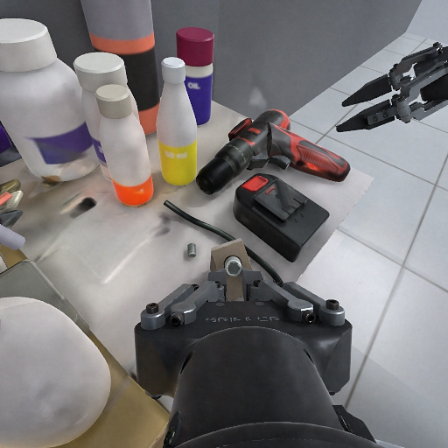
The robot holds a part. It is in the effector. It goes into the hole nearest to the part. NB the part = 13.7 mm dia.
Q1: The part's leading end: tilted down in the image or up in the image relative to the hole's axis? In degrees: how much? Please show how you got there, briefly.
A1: Leading end at (232, 264)
10 mm back along its center line: (233, 266)
If it were straight, that would be at (233, 266)
The difference has a component of 0.4 px down in the image
At about 1.19 px/mm, that's 0.4 / 1.19 = 0.3 mm
Its back end leans asin(0.3 / 10) = 2° that way, so its leading end points up in the image
Final answer: up, 2 degrees
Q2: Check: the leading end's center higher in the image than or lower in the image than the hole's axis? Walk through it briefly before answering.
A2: Leading end at (232, 264), hole at (232, 264)
Gap along the axis ≈ 8.2 mm
Pushed straight in, it lands at (232, 262)
Its miss has a component of 1.7 px up in the image
Scale that way ≈ 1.1 px/mm
Offset = 1.7 / 1.1 = 1.5 mm
Final answer: higher
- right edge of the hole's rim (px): (242, 264)
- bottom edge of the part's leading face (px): (232, 271)
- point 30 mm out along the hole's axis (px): (234, 270)
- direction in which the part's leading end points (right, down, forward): [0.01, -0.06, 1.00]
